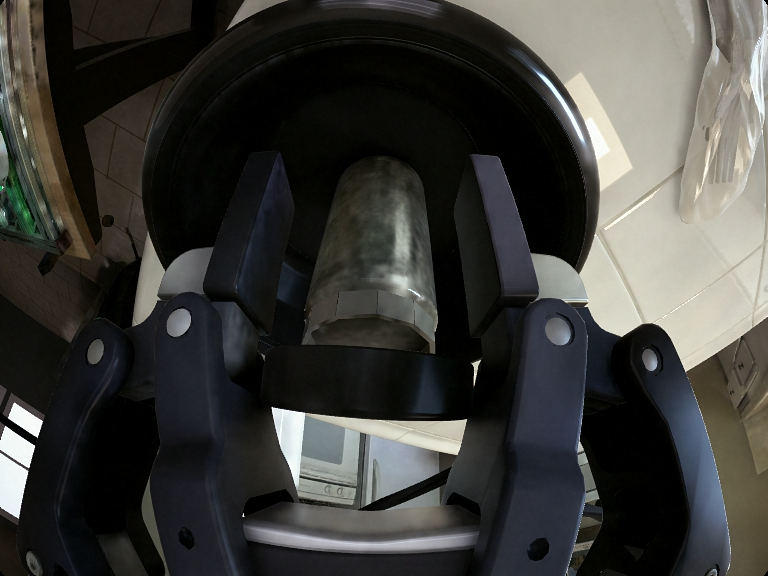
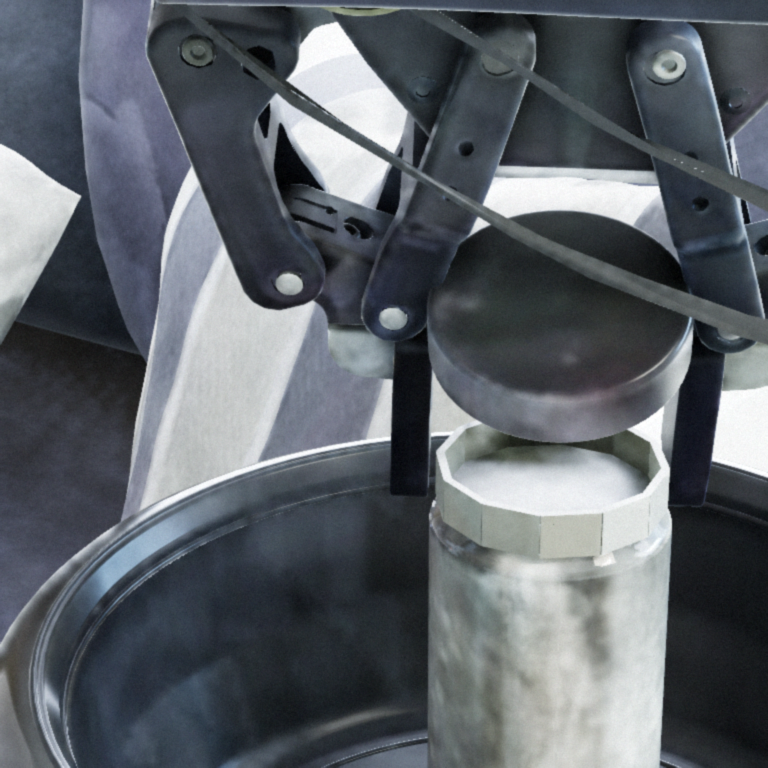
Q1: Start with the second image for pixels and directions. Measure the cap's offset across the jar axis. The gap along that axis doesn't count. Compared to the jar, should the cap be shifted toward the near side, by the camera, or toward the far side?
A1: Toward the near side, 18 mm.
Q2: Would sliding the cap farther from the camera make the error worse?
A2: Yes
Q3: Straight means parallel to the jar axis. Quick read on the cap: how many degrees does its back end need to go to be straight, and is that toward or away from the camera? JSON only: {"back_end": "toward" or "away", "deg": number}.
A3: {"back_end": "away", "deg": 22.0}
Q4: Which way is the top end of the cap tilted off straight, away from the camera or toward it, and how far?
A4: Toward the camera, 22.0 degrees
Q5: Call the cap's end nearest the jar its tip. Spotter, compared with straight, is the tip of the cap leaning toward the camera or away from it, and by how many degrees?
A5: Away from the camera, 22.0°
